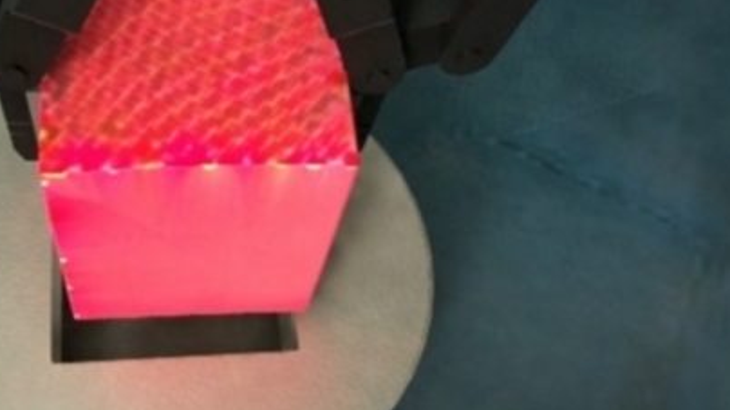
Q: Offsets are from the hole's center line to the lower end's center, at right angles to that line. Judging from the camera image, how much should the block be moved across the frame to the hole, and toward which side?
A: 4.2 mm toward the left

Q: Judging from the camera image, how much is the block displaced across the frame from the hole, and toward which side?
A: 4.2 mm toward the right

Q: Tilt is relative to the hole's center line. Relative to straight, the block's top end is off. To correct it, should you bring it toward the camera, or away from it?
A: away

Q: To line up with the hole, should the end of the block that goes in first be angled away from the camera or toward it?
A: toward

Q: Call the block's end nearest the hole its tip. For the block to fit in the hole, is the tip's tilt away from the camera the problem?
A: Yes

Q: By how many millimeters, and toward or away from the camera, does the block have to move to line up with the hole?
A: 11.7 mm toward the camera.
